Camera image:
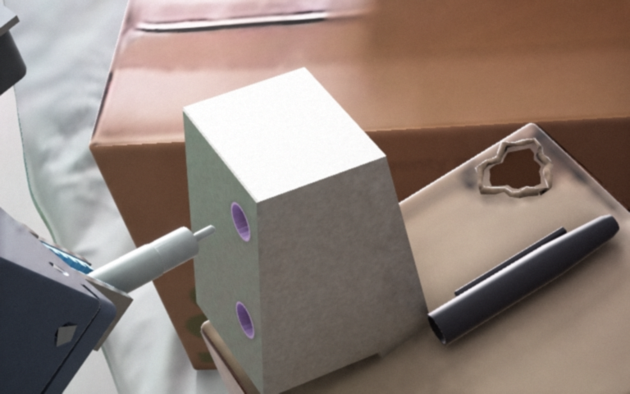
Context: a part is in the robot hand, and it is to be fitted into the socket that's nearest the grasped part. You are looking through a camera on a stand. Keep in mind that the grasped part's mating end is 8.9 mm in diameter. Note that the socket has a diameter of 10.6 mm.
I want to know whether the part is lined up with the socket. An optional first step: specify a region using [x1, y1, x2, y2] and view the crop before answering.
[120, 110, 300, 290]
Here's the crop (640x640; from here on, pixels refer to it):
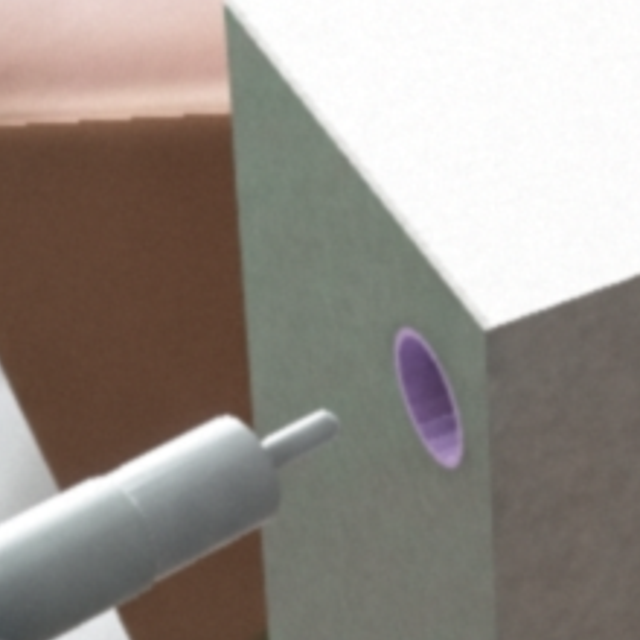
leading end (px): [335, 421]
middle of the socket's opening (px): [428, 398]
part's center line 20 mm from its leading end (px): [139, 524]
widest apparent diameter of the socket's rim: 130 px
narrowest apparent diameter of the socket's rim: 41 px
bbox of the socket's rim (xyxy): [398, 335, 458, 459]
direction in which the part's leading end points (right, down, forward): [0.72, -0.39, 0.57]
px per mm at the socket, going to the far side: 3.9
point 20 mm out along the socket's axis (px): [203, 479]
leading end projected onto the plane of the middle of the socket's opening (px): [442, 382]
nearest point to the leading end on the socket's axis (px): [322, 436]

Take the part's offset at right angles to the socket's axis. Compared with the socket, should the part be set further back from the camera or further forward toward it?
Further back

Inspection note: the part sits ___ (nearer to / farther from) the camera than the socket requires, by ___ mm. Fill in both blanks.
Nearer to, 5 mm

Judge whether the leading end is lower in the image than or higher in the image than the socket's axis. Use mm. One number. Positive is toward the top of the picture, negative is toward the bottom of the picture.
+1

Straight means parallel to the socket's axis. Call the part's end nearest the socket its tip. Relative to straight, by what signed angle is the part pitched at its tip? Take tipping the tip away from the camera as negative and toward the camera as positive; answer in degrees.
-14°

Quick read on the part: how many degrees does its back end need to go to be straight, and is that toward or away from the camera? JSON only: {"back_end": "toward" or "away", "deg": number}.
{"back_end": "away", "deg": 14}
